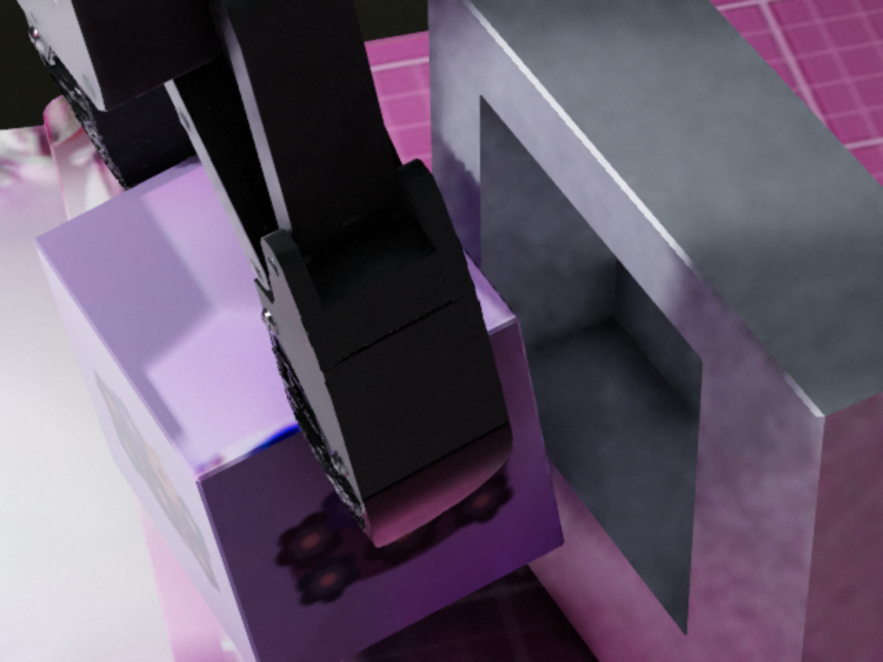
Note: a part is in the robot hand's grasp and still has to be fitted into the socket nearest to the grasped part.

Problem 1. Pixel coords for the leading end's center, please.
(454, 313)
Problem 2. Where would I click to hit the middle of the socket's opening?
(583, 366)
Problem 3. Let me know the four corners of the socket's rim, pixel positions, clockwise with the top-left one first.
(479, 92), (703, 360), (686, 637), (482, 370)
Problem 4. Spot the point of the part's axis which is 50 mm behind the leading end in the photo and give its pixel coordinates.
(207, 443)
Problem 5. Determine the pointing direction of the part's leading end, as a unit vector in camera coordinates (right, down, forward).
[0.86, -0.46, 0.21]
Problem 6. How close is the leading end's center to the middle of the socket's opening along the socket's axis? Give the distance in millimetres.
8 mm
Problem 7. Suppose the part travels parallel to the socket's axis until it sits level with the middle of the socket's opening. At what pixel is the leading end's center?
(492, 297)
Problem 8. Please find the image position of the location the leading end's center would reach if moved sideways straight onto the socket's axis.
(544, 382)
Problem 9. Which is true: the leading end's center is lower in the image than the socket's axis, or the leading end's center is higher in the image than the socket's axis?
Higher
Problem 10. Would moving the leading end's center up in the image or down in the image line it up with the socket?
Down
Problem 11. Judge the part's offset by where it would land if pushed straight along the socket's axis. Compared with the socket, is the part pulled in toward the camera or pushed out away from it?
Pushed out
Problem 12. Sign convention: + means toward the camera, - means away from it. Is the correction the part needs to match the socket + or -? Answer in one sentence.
The correction is +.
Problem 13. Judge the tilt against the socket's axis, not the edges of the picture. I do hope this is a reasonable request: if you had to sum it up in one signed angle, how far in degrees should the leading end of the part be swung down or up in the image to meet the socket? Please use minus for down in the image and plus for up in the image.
-5.7°
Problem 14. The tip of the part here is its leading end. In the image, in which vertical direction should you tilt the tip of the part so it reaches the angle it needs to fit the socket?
Down
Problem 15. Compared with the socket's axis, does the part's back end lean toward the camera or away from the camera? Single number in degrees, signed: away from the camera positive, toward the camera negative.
6.5
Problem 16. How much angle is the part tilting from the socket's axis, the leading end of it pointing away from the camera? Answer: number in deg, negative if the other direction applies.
-6.5
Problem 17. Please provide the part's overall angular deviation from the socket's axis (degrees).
8.6°
